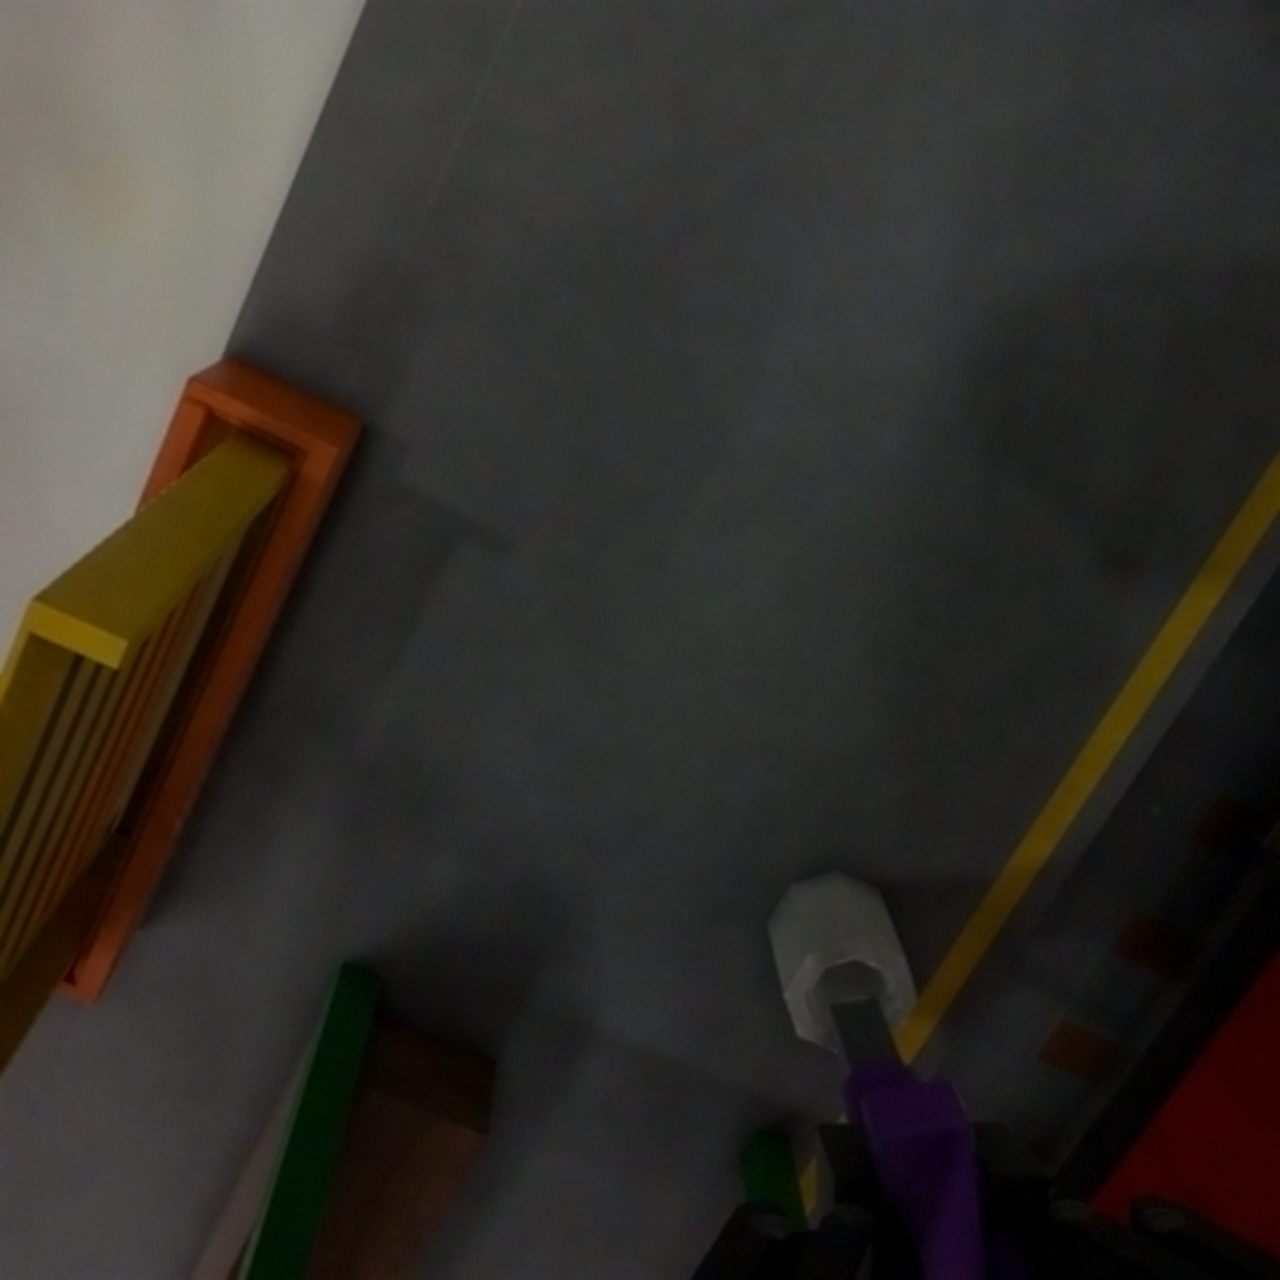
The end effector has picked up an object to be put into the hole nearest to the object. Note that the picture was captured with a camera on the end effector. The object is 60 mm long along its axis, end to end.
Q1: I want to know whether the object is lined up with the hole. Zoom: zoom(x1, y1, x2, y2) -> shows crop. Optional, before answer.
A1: zoom(690, 860, 1000, 1170)
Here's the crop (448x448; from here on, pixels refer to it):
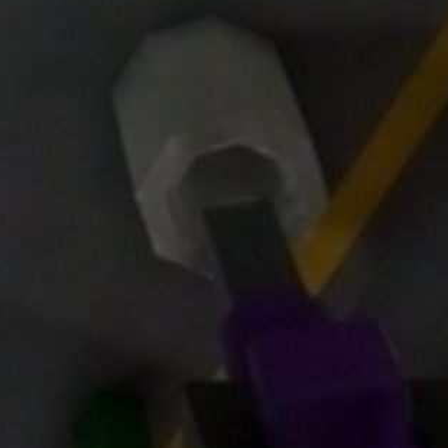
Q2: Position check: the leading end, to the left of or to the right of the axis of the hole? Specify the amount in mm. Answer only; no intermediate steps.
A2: 0.6 mm left
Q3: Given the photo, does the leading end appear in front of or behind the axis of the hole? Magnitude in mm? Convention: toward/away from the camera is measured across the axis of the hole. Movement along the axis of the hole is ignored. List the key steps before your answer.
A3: Leading end at [235, 222], hole at [233, 199]
Gap along the axis ≈ 10.8 mm
Pushed straight in, it lands at [218, 169]
Its miss has a component of 33.2 px toward the viewer
Scale that way ≈ 7.07 px/mm
Offset = 33.2 / 7.07 = 4.7 mm
=> 4.7 mm in front
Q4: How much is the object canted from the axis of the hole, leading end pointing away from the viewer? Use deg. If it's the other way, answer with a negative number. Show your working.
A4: If it were straight, the object would be seen about 36° from end-on
It's seen about 30° from end-on
Its rear end leans 36 - 30 = 6° toward the viewer, so its leading end points away from the viewer
=> 6
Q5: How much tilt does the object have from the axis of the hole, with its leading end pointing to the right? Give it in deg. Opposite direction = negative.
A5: -2
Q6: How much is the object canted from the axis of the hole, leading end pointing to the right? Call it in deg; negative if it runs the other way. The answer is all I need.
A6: -2
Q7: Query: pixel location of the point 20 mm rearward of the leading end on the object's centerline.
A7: [269, 316]
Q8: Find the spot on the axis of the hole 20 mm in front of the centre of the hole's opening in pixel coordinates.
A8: [265, 302]
